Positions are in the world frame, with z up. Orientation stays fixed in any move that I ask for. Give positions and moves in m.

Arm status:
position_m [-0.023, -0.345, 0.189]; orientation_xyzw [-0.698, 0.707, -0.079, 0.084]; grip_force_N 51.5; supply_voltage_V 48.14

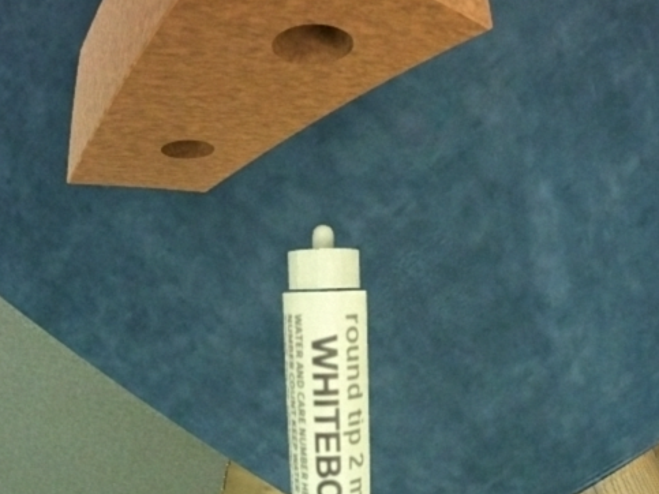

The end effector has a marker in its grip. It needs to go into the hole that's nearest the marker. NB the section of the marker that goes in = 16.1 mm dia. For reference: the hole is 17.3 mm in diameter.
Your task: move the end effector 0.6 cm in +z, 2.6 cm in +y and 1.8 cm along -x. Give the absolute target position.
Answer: [-0.041, -0.319, 0.195]
